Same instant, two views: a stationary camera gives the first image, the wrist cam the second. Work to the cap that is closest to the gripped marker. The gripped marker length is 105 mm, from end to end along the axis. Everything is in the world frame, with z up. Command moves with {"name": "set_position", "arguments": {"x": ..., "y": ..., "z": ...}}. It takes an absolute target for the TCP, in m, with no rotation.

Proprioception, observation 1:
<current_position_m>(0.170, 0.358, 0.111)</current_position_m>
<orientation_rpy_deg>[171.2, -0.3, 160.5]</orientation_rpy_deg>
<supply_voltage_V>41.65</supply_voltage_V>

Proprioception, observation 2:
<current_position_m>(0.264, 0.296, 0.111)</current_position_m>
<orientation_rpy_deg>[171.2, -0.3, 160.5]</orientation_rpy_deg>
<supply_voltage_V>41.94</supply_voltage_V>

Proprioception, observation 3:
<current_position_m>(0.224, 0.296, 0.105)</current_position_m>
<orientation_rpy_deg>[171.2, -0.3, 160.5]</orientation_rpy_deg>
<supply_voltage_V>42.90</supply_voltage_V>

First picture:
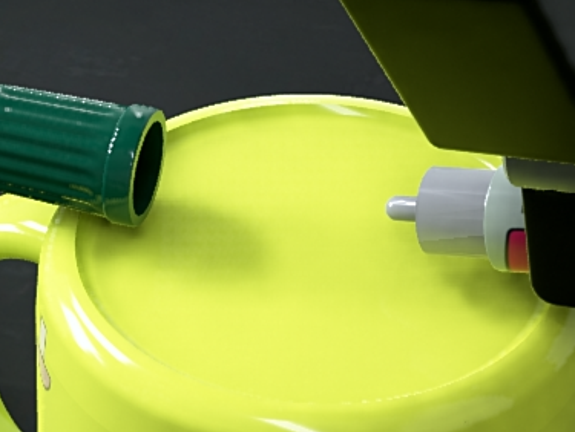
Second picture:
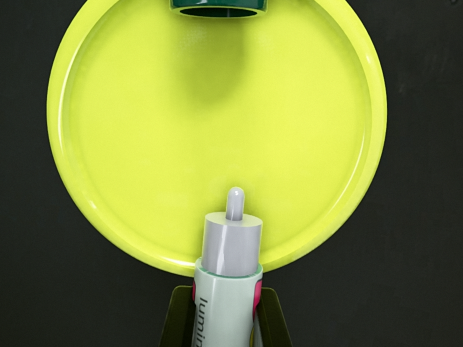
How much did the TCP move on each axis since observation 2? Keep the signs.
(-0.040, 0.000, -0.006)

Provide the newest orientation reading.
[171.2, -0.3, 160.5]

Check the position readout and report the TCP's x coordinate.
0.224 m

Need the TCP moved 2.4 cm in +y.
{"name": "set_position", "arguments": {"x": 0.224, "y": 0.320, "z": 0.105}}
